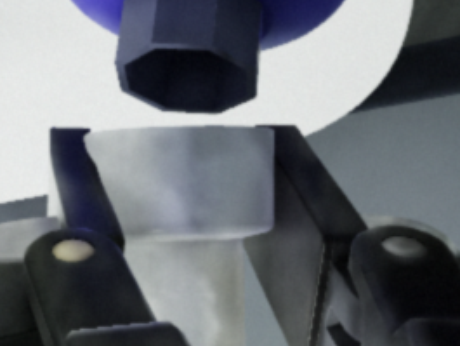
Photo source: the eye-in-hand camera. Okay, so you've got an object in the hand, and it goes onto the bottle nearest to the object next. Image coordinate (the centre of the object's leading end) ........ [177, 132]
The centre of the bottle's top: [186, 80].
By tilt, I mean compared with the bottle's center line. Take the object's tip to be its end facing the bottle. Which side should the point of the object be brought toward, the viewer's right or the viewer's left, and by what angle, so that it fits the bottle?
The viewer's right, 8°
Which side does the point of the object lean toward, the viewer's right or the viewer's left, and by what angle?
The viewer's left, 8°
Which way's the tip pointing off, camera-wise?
Toward the camera.
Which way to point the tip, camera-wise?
Away from the camera.
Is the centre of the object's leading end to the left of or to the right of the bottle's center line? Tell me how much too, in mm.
Left, 0.3 mm
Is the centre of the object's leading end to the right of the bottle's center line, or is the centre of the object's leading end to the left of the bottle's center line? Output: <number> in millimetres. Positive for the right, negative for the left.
-0.3
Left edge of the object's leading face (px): [83, 134]
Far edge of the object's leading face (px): [172, 137]
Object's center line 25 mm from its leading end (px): [182, 297]
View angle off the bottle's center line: 61°
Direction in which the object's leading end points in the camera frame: [-0.02, -1.00, 0.05]
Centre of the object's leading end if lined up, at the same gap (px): [179, 133]
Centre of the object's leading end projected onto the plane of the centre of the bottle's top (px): [184, 78]
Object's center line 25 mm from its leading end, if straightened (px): [159, 287]
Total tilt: 24°
